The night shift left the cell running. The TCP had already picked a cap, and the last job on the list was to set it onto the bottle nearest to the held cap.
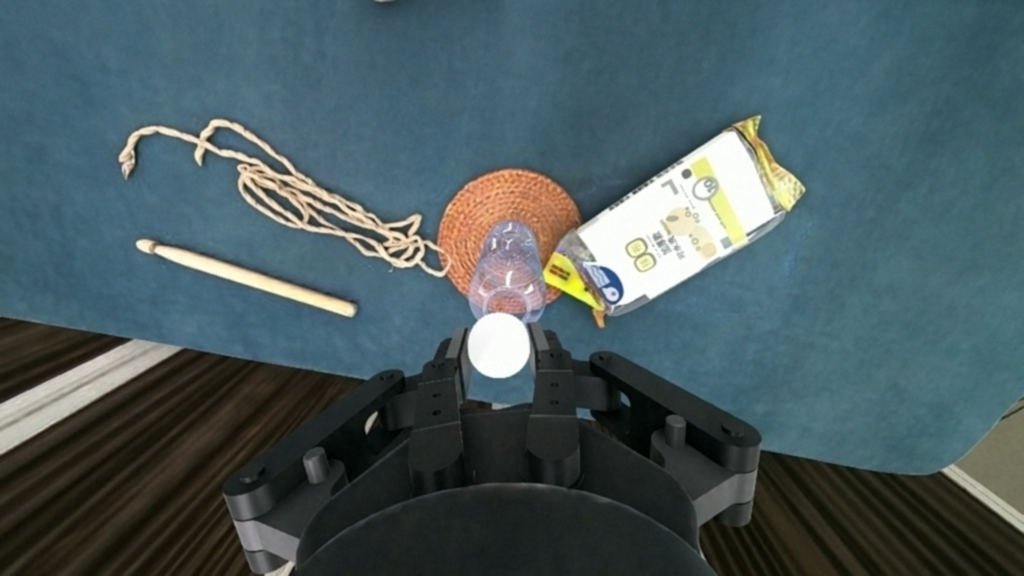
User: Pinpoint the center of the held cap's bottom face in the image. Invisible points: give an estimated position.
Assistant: [499, 342]

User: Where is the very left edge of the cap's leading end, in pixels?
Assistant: [468, 339]

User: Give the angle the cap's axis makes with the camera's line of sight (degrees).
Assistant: 15°

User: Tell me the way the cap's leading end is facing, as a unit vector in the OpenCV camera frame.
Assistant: [-0.03, -0.10, 0.99]

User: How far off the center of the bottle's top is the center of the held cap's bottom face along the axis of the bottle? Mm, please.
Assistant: 39.5 mm

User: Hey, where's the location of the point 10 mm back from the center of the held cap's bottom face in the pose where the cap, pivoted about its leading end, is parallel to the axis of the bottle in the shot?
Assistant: [497, 352]

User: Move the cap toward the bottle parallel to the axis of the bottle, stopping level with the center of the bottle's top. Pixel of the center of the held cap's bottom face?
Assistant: [502, 309]

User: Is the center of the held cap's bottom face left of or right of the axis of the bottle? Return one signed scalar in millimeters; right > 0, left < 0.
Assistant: -2.6

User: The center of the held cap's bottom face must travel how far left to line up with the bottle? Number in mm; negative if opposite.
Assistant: -2.6

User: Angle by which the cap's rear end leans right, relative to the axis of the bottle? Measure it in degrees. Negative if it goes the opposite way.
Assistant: 1

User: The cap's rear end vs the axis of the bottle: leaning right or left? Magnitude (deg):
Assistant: right, 1°

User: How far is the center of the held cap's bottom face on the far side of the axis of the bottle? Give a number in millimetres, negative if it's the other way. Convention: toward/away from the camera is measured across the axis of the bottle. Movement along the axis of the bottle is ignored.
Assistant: 0.9

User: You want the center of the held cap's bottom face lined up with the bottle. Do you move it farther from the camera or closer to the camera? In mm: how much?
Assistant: closer, 0.9 mm

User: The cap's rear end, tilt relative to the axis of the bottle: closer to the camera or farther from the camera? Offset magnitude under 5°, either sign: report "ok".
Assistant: closer

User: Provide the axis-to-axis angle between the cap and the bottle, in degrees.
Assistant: 16°
